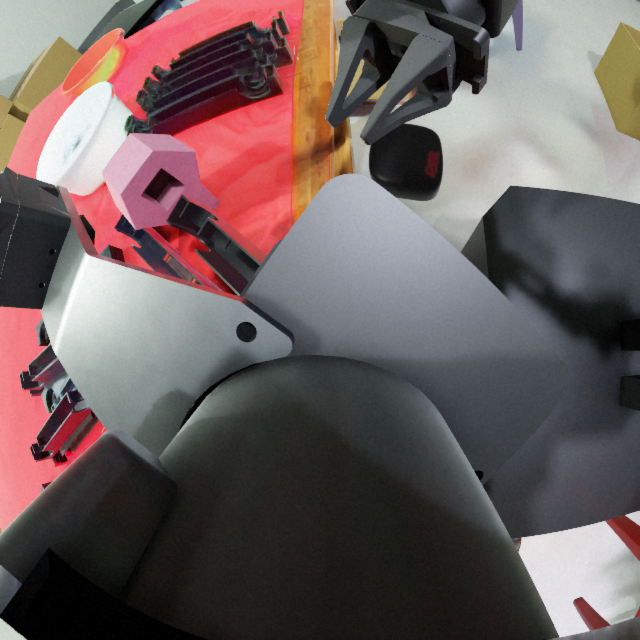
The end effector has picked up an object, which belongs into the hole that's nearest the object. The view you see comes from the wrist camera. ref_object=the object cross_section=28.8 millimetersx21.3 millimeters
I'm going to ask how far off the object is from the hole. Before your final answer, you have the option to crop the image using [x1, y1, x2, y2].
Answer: [100, 100, 290, 290]
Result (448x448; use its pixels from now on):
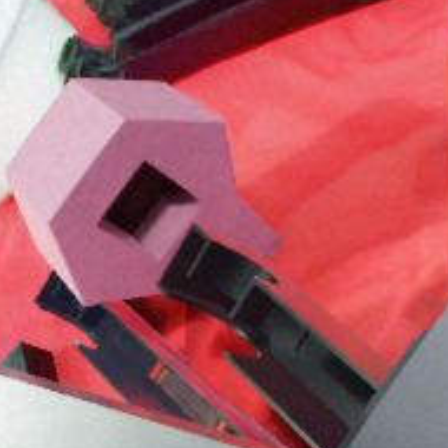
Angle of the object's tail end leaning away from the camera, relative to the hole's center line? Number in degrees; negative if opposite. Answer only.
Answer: -5
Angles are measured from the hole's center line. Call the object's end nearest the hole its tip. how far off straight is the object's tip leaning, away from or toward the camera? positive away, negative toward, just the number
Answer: +5°
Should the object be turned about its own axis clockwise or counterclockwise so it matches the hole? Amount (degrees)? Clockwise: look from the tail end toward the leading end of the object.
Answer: 8 deg clockwise
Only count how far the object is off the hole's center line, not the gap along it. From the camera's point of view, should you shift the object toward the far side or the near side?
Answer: The near side
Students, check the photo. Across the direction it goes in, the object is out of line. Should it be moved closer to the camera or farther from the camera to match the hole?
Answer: Closer
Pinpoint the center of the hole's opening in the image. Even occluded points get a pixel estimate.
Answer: (151, 213)
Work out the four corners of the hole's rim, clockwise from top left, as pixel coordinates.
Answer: (144, 159), (204, 202), (159, 262), (95, 225)
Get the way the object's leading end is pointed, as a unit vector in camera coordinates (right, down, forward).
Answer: [-0.71, -0.63, 0.32]
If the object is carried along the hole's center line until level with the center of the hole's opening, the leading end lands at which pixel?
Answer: (153, 218)
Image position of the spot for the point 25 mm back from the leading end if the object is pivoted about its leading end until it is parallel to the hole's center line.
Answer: (253, 308)
